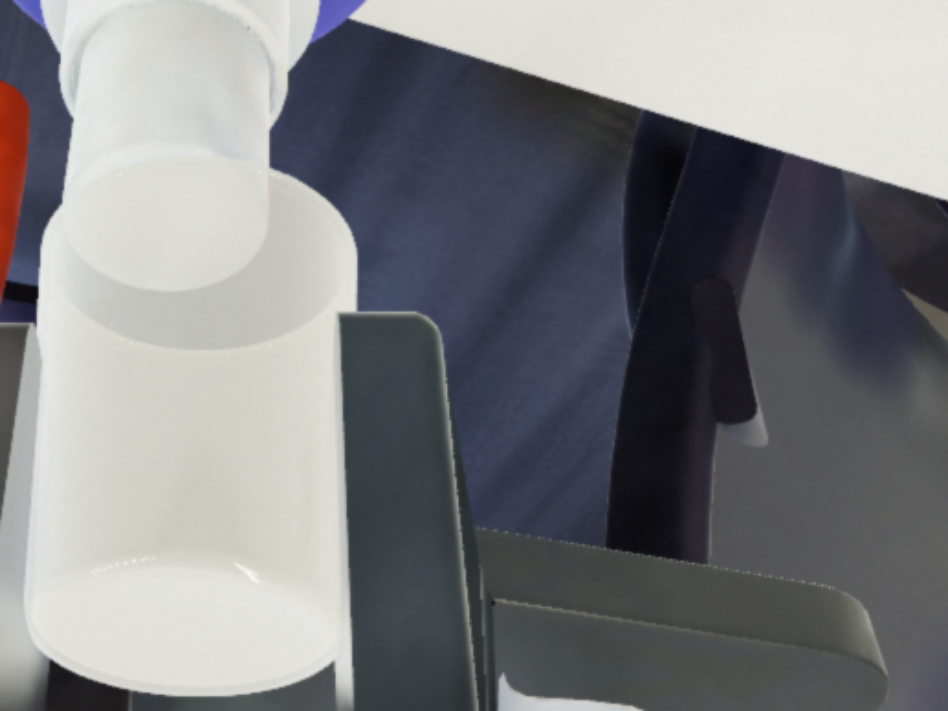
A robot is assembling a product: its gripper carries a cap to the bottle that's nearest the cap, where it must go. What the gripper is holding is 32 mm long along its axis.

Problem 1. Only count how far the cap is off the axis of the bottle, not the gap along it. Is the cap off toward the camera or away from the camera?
toward the camera
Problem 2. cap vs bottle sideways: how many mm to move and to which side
2.9 mm, left
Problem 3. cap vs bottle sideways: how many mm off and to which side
2.9 mm, right
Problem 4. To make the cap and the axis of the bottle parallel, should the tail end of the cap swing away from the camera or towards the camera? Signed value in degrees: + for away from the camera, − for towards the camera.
-5.0
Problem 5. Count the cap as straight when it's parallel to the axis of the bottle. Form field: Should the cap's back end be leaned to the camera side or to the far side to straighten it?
The back end should be leaned 5.0° to the camera side.
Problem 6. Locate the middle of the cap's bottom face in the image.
(198, 264)
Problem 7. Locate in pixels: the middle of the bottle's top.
(164, 225)
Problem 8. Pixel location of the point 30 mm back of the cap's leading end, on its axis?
(185, 619)
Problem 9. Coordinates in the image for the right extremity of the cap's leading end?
(355, 270)
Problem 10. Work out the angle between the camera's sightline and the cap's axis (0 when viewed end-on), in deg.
51.0 degrees
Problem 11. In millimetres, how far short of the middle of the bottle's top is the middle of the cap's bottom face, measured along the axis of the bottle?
7.1 mm
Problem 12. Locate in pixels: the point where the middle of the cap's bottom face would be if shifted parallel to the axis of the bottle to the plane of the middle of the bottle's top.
(200, 200)
